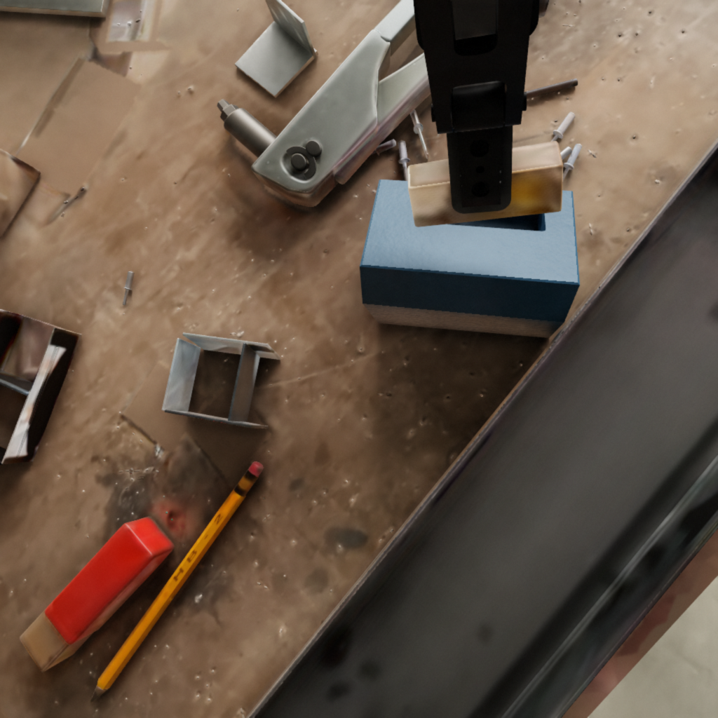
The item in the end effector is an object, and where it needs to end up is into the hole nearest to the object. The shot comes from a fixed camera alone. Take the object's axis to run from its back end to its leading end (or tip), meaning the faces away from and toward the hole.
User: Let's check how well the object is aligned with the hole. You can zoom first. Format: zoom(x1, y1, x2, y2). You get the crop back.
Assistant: zoom(370, 140, 630, 400)
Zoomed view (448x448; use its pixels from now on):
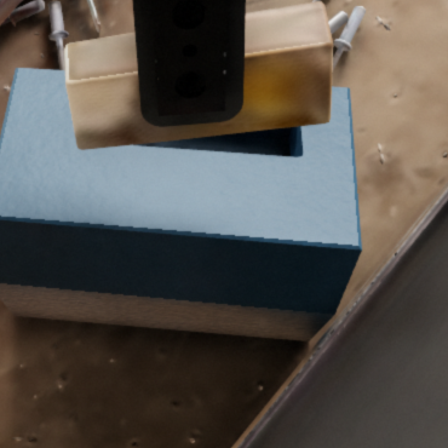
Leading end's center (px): x=196, y=118
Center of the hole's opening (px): x=187, y=123
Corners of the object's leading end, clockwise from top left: x=78, y=111, x=323, y=81, x=330, y=124, x=73, y=153
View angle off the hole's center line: 49.4°
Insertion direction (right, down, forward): [0.06, 0.56, 0.83]
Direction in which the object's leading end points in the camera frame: [0.24, 0.64, 0.73]
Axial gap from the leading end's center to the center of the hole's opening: 2.78 cm
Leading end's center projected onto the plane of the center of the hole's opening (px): x=182, y=201
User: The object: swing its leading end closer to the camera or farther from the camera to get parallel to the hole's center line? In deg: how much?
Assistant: 4.3° farther
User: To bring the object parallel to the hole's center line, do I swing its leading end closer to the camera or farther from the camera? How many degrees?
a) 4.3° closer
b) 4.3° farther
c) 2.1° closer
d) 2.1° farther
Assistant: b
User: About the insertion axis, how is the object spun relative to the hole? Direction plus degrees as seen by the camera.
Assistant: CCW 2.5°
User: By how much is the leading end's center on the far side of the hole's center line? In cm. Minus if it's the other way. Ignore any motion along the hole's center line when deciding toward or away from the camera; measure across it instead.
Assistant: -3.02
